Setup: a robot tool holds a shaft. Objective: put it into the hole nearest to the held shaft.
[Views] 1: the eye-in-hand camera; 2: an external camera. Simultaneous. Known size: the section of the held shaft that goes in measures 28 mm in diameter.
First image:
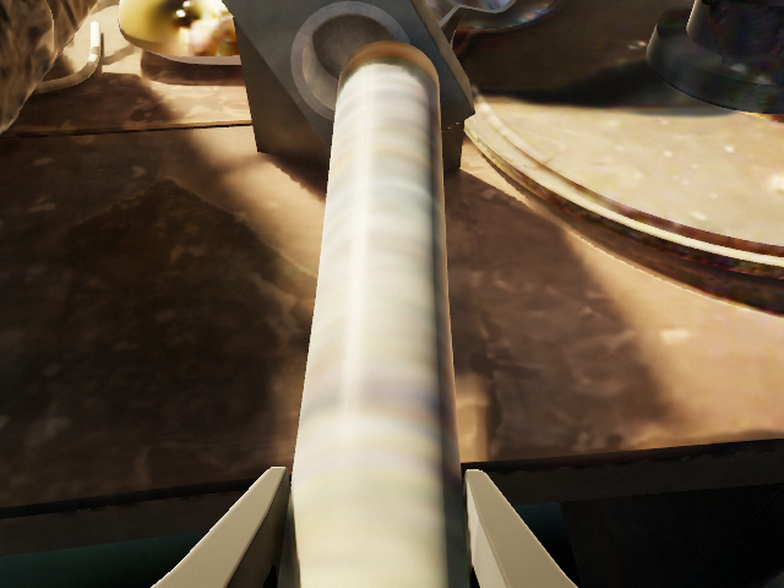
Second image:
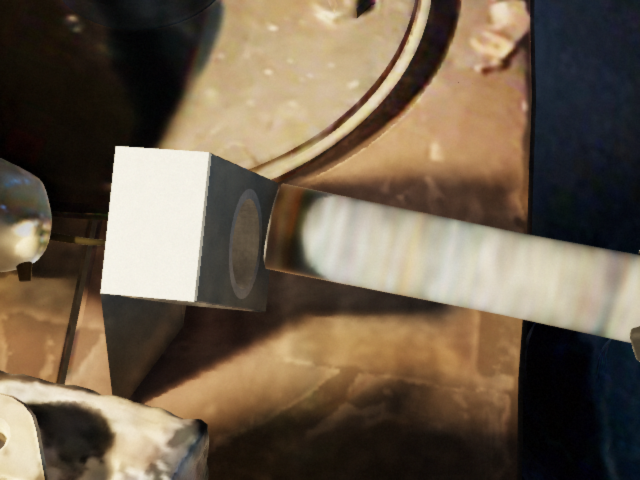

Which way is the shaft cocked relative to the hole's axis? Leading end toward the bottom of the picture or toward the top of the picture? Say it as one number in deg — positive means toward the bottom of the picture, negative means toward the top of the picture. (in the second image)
-7
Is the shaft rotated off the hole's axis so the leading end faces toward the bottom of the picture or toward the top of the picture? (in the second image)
Up
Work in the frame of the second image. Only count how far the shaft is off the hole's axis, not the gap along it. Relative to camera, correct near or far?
Near
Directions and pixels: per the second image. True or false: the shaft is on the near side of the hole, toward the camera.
False
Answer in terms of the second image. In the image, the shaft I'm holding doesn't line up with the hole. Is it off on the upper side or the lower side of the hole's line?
upper
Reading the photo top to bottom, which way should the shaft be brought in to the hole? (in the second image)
Toward the bottom
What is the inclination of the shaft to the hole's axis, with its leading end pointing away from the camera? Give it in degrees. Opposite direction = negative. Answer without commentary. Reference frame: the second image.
-10
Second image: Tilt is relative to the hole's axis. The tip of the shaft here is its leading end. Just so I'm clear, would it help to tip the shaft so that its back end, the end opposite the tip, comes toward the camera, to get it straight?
Yes
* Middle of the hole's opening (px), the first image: (352, 66)
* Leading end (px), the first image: (388, 85)
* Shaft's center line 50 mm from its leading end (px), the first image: (385, 206)
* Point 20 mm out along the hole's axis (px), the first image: (347, 92)
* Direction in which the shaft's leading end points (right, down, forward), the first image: [0.01, -0.76, 0.65]
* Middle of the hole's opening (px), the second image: (246, 243)
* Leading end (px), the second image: (272, 225)
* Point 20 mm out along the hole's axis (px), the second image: (306, 248)
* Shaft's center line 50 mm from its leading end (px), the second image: (424, 256)
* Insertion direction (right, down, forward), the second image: [-0.97, -0.08, 0.25]
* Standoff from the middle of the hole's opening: 6 mm
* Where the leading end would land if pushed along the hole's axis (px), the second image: (255, 224)
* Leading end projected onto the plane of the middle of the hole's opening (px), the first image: (389, 78)
